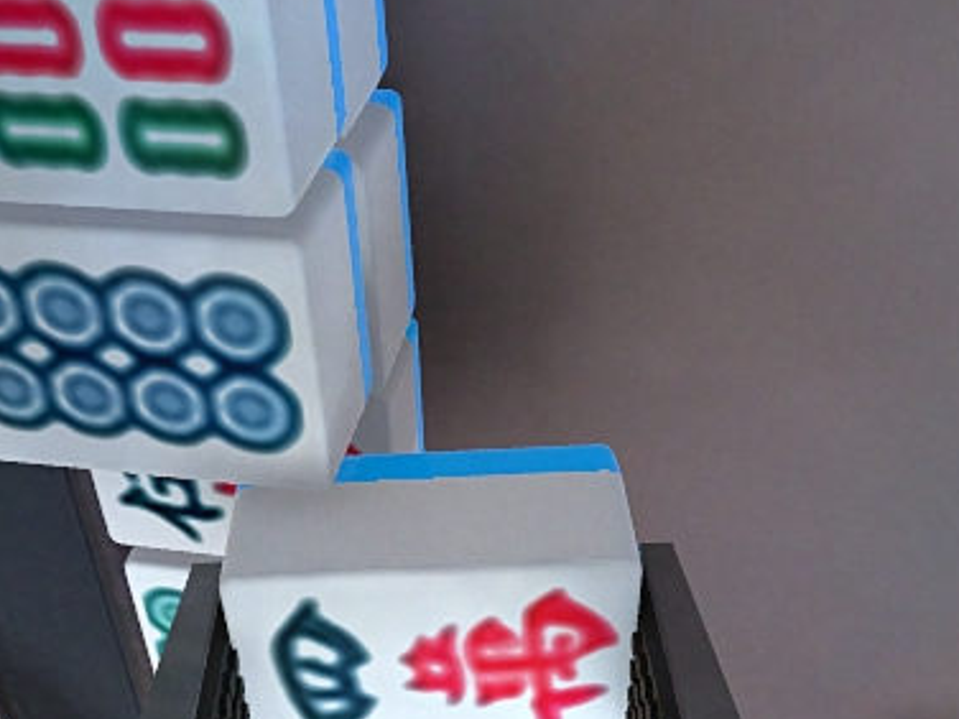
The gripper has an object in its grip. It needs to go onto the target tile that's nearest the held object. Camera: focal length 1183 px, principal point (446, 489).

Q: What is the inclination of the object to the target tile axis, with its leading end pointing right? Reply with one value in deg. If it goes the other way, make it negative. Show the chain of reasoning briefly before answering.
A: Leading end at (433, 543)
20 mm back along its center line: (435, 644)
If it were straight, that would be at (403, 645)
The difference has a component of 29.0 px right
At about 7.48 px/mm, that's 29.0 / 7.48 = 3.9 mm
Its back end leans asin(3.9 / 20) = 11° that way, so its leading end points left
=> -11
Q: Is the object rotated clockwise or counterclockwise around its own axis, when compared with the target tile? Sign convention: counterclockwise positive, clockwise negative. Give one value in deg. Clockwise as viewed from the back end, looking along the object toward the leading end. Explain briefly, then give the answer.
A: Across its leading end, its midline runs from (261, 551) to (605, 535)
Matched to the target tile, that would run from (260, 549) to (605, 537)
So it's rolled about 1° counterclockwise
=> 1
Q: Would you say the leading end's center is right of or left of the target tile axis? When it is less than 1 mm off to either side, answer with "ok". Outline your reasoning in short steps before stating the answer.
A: Leading end at (433, 543), target tile at (235, 479)
Gap along the axis ≈ 11.5 mm
Pushed straight on, it lands at (448, 492)
Its miss has a component of 202.2 px right
Scale that way ≈ 6.44 px/mm
Offset = 202.2 / 6.44 = 31.4 mm
=> right
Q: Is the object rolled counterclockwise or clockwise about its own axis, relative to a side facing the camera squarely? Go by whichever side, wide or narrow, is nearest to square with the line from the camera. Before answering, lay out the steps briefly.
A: Across its leading end, its midline runs from (261, 551) to (605, 535)
Square to the camera, that would run from (260, 547) to (605, 539)
So it's rolled about 2° counterclockwise
=> counterclockwise
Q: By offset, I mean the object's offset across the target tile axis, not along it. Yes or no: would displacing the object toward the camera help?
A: No
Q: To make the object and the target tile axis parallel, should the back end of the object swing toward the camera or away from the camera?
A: away
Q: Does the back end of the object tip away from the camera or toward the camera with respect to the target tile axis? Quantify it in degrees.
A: 6 degrees toward
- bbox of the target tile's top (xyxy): [56, 368, 400, 581]
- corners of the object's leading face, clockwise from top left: (243, 455), (611, 438), (600, 621), (277, 635)
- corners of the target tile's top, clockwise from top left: (56, 368), (387, 400), (400, 581), (108, 545)
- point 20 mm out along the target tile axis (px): (191, 566)
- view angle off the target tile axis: 45 degrees
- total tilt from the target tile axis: 13 degrees
